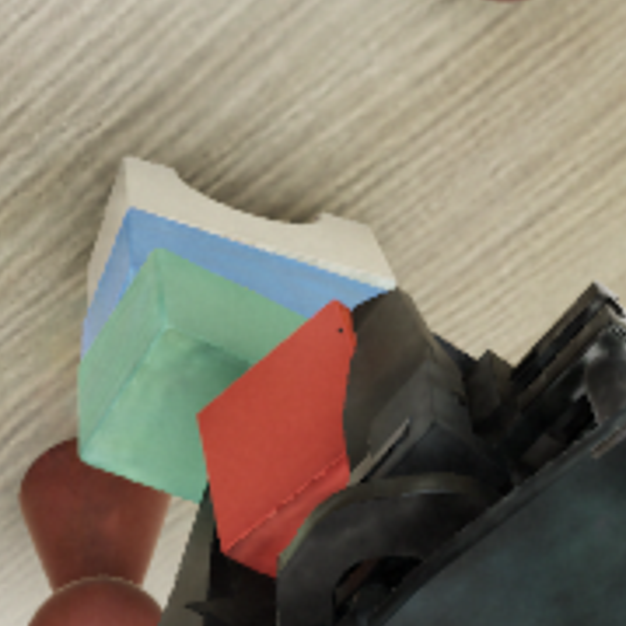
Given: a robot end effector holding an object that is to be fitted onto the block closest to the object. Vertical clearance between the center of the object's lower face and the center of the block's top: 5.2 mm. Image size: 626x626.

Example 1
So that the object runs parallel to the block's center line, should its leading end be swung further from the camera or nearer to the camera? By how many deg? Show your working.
If it were straight, the object would be seen about 35° from end-on
It's seen about 42° from end-on
Its back end leans 42 - 35 = 7° further from the camera, so its leading end points nearer to the camera
So: 7° further
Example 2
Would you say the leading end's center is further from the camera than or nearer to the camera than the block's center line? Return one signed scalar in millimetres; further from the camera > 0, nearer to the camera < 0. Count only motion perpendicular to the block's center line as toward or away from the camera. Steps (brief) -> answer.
Leading end at [326, 398], block at [272, 458]
Gap along the axis ≈ 5.2 mm
Pushed straight on, it lands at [320, 381]
Its miss has a component of 61.2 px nearer to the camera
Scale that way ≈ 4.9 px/mm
Offset = 61.2 / 4.9 = 12.5 mm
So: -12.5
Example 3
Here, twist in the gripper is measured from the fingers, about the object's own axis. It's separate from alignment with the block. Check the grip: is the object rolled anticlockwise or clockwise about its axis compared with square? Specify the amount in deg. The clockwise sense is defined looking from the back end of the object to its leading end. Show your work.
Across its leading end, its midline runs from [262, 454] to [392, 339]
Square in the fingers, that would run from [273, 459] to [382, 332]
So it's rolled about 9° clockwise
So: 9° clockwise
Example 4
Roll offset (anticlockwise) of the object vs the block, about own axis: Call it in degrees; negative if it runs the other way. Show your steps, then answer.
Across its leading end, its midline runs from [262, 454] to [392, 339]
Matched to the block, that would run from [276, 461] to [379, 331]
So it's rolled about 11° clockwise
So: -11
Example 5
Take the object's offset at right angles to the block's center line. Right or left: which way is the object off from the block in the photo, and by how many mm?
Right, 11.1 mm
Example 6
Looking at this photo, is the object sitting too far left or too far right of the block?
It's sitting too far right.
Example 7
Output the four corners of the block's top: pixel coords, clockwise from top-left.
[165, 322], [453, 454], [362, 571], [74, 462]
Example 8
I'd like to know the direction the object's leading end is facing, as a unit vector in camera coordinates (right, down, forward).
[-0.25, -0.59, 0.76]
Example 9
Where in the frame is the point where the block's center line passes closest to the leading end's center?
[276, 476]
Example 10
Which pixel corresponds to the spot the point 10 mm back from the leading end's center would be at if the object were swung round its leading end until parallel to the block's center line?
[337, 433]
